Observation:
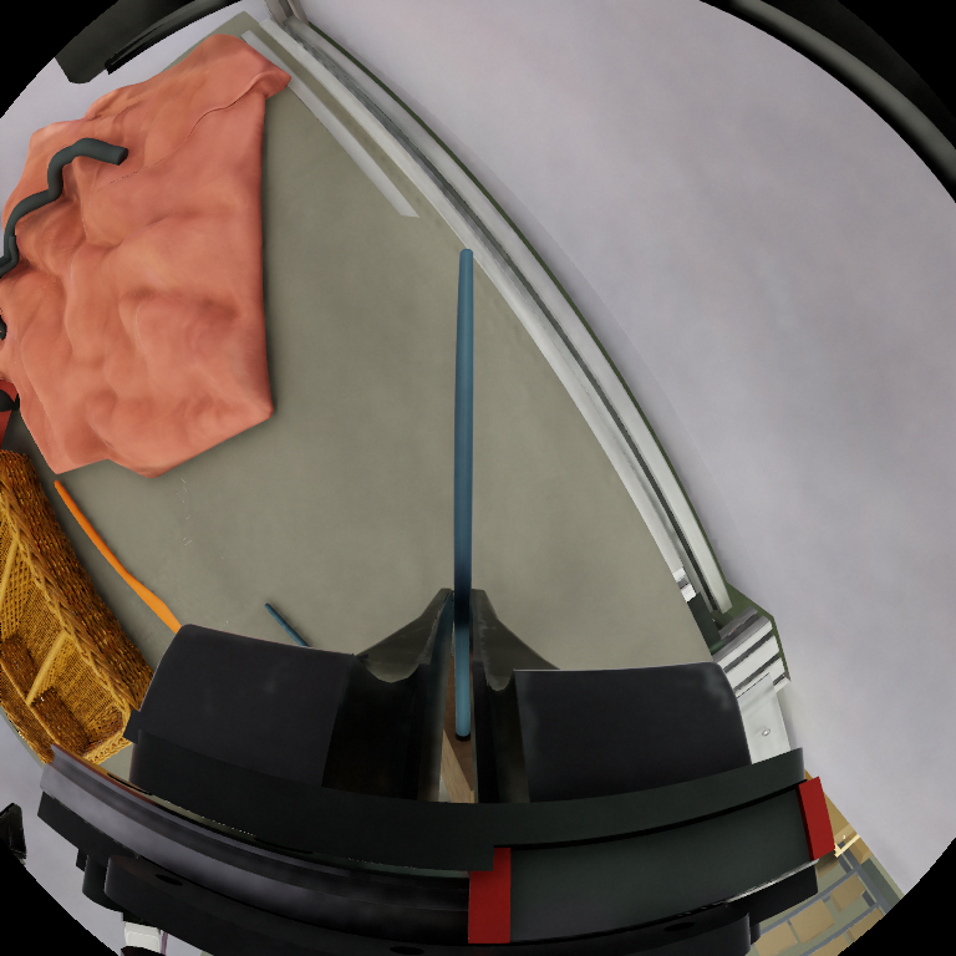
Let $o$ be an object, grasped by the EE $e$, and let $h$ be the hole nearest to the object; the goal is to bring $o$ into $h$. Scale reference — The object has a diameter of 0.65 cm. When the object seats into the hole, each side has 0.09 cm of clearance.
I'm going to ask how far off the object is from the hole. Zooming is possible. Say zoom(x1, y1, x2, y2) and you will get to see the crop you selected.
zoom(410, 650, 540, 780)
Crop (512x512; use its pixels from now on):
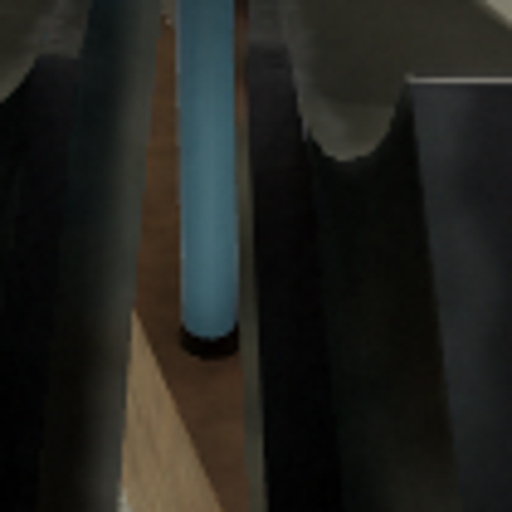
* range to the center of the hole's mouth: 21.1 cm
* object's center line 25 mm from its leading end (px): (208, 201)
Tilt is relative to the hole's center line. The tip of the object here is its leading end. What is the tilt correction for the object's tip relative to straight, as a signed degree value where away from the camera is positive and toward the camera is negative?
-11°
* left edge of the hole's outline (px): (176, 336)
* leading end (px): (209, 321)
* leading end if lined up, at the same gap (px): (211, 321)
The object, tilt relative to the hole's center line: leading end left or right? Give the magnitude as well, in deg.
0°
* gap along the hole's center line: 3 mm
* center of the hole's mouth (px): (210, 336)
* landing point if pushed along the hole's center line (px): (209, 336)
